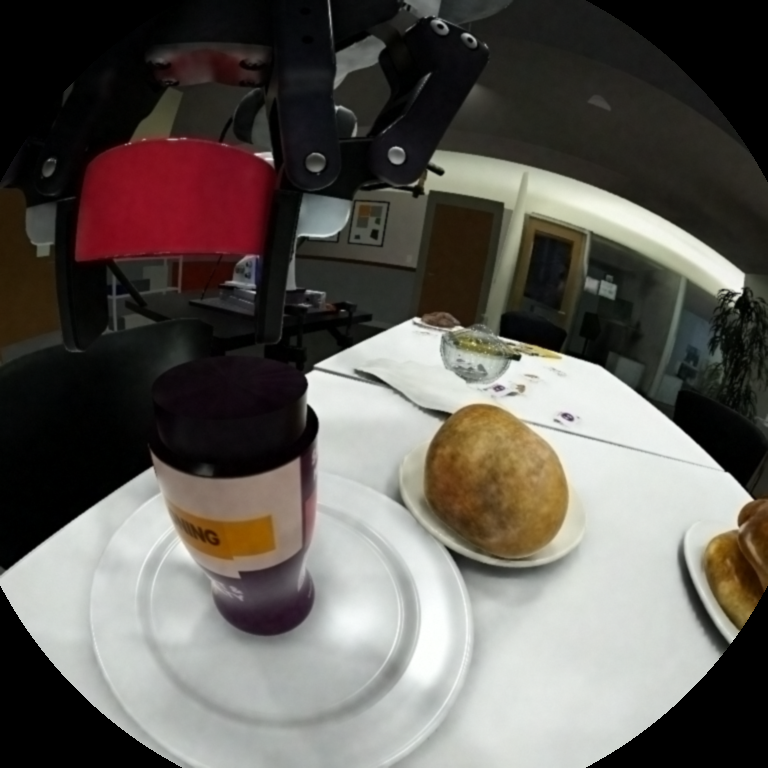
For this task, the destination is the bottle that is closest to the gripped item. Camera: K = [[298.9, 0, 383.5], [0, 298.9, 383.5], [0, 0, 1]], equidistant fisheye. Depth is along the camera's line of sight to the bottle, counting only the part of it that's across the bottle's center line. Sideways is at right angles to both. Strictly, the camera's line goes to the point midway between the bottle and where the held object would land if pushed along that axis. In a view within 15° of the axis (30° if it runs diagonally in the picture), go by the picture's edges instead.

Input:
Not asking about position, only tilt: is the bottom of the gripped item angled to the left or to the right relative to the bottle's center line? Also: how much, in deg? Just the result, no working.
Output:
0 deg

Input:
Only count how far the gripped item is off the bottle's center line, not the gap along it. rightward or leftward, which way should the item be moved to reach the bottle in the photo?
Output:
rightward

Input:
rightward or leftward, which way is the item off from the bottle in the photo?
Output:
leftward

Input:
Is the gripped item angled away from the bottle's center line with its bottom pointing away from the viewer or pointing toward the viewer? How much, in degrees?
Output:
0 deg
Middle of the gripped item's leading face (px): (170, 254)
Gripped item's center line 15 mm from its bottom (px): (177, 195)
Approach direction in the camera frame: [-0.15, 0.92, 0.35]
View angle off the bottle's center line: 68 deg
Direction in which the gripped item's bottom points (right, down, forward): [-0.16, 0.92, 0.36]
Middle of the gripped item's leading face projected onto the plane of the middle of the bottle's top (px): (171, 375)
